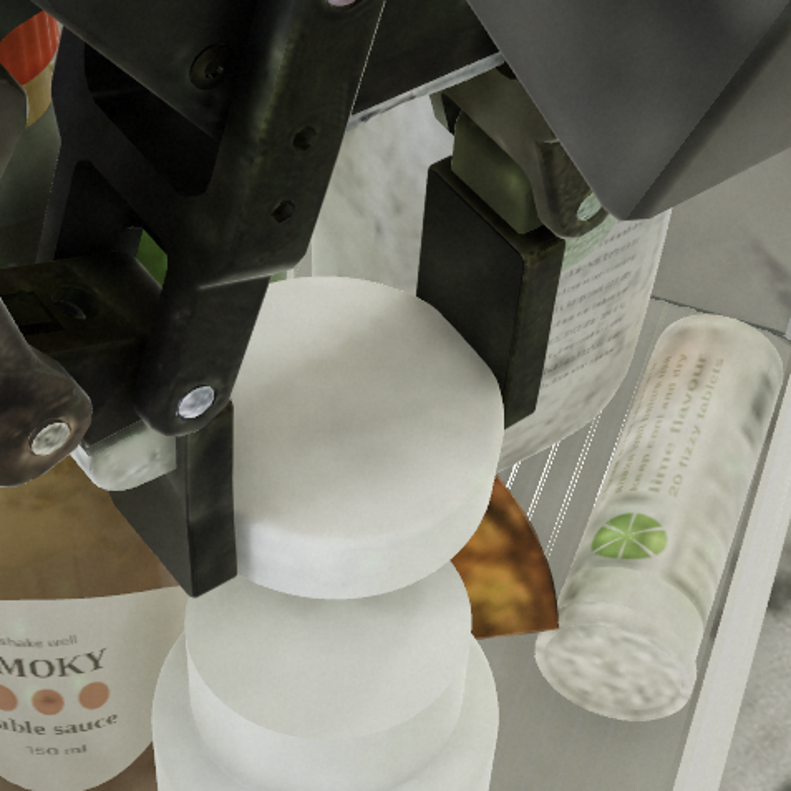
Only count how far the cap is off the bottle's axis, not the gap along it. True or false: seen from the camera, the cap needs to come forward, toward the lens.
True

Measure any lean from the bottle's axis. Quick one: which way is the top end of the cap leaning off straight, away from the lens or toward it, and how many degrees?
Toward the lens, 3.4°

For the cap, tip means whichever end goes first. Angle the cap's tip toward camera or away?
toward

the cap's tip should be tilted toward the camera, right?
yes

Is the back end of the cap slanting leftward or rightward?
It slants rightward.

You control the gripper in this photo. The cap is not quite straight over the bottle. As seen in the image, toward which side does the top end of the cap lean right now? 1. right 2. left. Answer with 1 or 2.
1

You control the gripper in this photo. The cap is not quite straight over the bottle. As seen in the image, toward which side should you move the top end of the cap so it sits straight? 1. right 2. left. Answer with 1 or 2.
2
